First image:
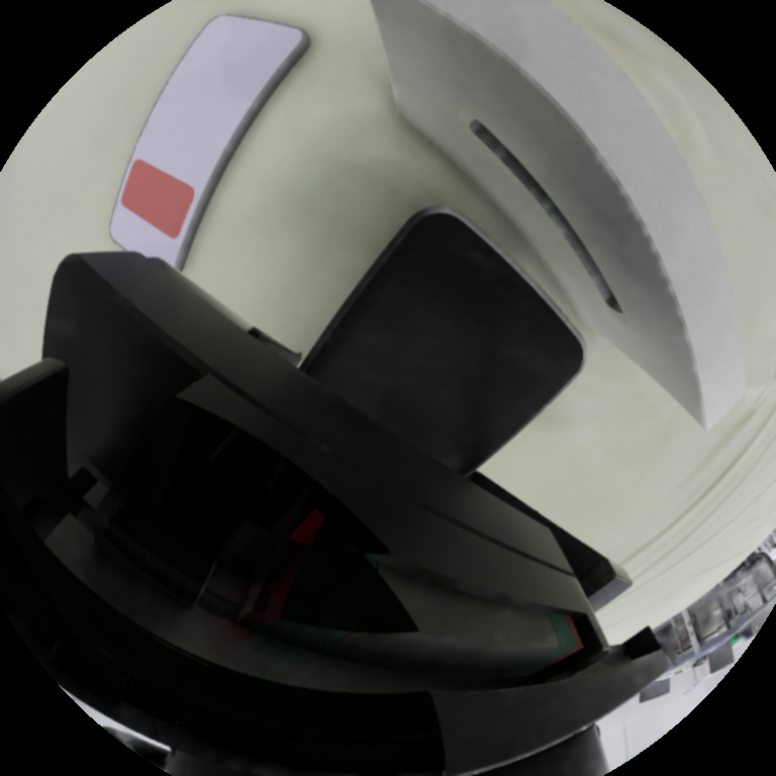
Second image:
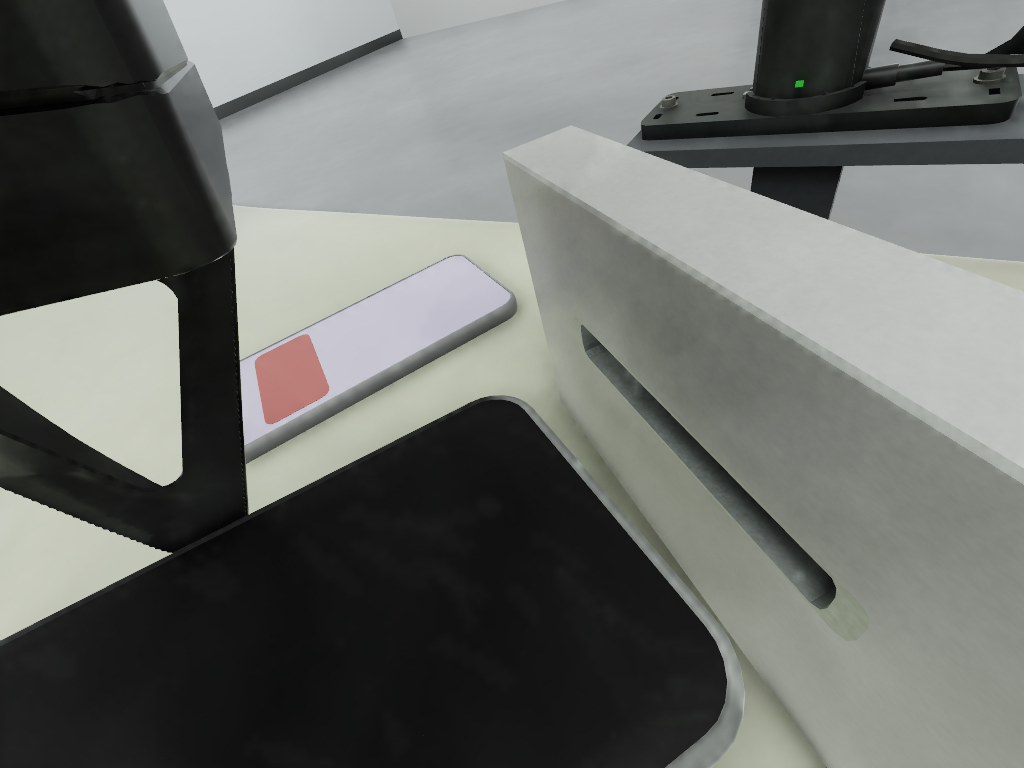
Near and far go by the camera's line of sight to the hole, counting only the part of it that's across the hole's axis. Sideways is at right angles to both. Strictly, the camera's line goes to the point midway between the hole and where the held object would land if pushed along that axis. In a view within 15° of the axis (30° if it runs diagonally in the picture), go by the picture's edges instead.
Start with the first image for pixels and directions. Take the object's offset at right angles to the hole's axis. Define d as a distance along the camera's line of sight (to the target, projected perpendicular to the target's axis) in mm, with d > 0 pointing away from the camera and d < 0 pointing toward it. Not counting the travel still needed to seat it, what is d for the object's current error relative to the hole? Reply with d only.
2.1
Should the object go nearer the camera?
Yes
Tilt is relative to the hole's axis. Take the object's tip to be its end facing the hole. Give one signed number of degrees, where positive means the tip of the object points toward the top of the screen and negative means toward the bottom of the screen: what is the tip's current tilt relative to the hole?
7
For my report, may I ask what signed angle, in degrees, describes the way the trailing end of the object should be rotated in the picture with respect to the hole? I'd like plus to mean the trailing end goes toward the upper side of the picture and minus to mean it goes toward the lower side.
+7°
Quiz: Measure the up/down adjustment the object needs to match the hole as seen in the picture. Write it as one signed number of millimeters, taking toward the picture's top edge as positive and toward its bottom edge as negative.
+7.2 mm
